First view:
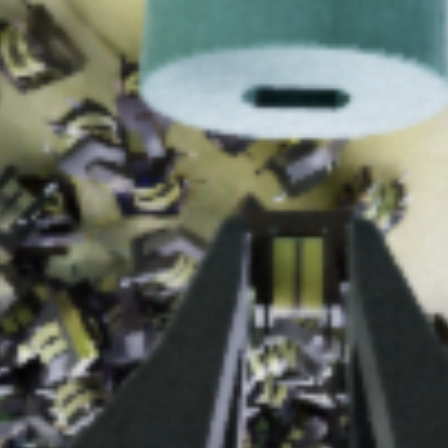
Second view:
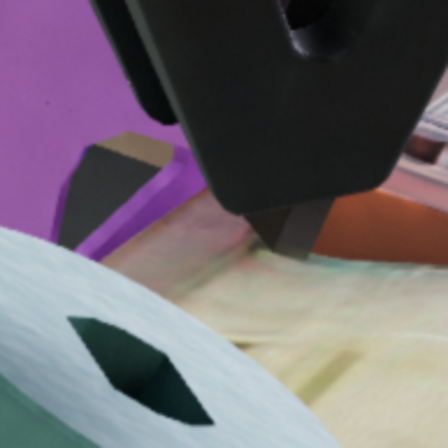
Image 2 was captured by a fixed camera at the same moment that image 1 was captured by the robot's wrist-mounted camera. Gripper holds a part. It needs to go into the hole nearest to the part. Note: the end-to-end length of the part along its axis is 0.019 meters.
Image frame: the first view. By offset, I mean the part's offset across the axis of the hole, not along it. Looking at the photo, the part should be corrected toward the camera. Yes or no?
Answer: Yes
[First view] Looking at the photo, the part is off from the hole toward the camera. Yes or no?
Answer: No
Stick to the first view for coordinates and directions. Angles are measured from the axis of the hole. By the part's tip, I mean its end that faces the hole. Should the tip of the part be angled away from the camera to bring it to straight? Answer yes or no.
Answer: no
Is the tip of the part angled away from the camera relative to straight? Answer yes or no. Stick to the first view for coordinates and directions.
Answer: yes
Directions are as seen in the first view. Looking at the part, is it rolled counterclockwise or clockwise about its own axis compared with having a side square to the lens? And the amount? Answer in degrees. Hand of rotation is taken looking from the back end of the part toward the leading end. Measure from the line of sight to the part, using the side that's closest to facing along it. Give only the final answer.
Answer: 0°
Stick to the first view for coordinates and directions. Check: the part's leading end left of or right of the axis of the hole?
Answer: right
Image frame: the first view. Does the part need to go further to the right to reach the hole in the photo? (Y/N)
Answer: N
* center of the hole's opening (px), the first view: (296, 98)
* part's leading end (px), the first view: (298, 214)
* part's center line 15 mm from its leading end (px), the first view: (297, 321)
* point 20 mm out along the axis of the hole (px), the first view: (293, 237)
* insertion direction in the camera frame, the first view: [0.00, -0.93, 0.37]
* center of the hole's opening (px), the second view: (140, 370)
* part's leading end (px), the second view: (254, 212)
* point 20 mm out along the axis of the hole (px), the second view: (262, 173)
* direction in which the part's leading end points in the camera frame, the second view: [-0.39, 0.88, 0.26]
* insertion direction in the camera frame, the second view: [-0.51, 0.84, 0.20]
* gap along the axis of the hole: 0.016 m
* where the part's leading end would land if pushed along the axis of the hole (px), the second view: (155, 372)
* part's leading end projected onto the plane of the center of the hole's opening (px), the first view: (301, 102)
